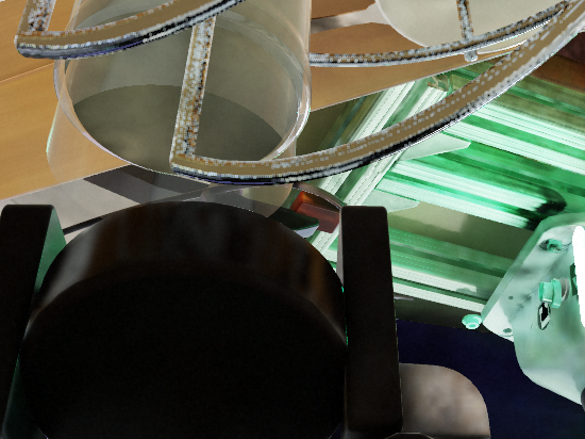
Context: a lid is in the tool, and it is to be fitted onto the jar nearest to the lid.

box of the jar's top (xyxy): [70, 31, 289, 175]
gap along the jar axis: 40 mm
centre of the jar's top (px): [182, 109]
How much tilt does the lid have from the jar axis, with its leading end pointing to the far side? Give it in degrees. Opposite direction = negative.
17
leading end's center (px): [196, 323]
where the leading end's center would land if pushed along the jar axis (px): [222, 116]
